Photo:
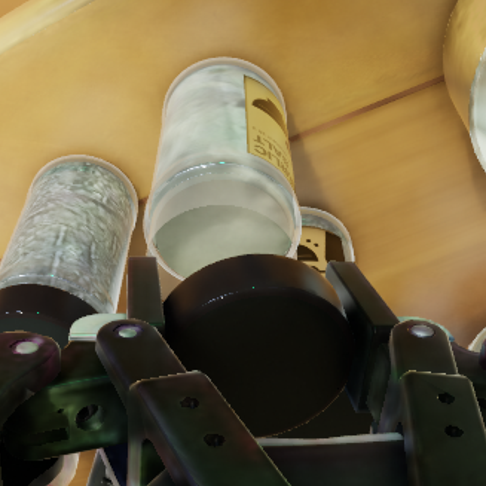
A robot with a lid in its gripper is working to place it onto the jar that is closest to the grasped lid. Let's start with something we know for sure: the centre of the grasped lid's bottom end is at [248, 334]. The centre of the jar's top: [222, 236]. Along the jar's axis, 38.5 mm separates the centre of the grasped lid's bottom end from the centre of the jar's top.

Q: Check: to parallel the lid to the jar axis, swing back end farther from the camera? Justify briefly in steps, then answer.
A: Leading end at [248, 334]
10 mm back along its center line: [255, 363]
If it were straight, that would be at [248, 366]
The difference has a component of 3.2 px closer to the camera
At about 3.04 px/mm, that's 3.2 / 3.04 = 1.1 mm
Its back end leans asin(1.1 / 10) = 6° that way, so its leading end points farther from the camera
Answer: Yes
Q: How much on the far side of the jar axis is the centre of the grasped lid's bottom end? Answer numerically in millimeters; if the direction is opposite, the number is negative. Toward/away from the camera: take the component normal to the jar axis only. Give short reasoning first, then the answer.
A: Leading end at [248, 334], jar at [222, 236]
Gap along the axis ≈ 38.5 mm
Pushed straight on, it lands at [247, 233]
Its miss has a component of 3.3 px closer to the camera
Scale that way ≈ 2.91 px/mm
Offset = 3.3 / 2.91 = 1.1 mm
Answer: -1.1
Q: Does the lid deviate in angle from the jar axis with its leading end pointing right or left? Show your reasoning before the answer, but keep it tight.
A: Leading end at [248, 334]
10 mm back along its center line: [255, 363]
If it were straight, that would be at [248, 366]
The difference has a component of 6.4 px right
At about 4.52 px/mm, that's 6.4 / 4.52 = 1.4 mm
Its back end leans asin(1.4 / 10) = 8° that way, so its leading end points left
Answer: Left
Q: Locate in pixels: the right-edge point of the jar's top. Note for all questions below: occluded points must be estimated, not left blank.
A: [290, 237]
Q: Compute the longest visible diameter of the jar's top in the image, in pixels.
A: 134 px
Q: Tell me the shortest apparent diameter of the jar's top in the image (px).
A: 107 px
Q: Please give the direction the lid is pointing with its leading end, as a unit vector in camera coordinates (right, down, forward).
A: [0.00, -0.54, 0.84]
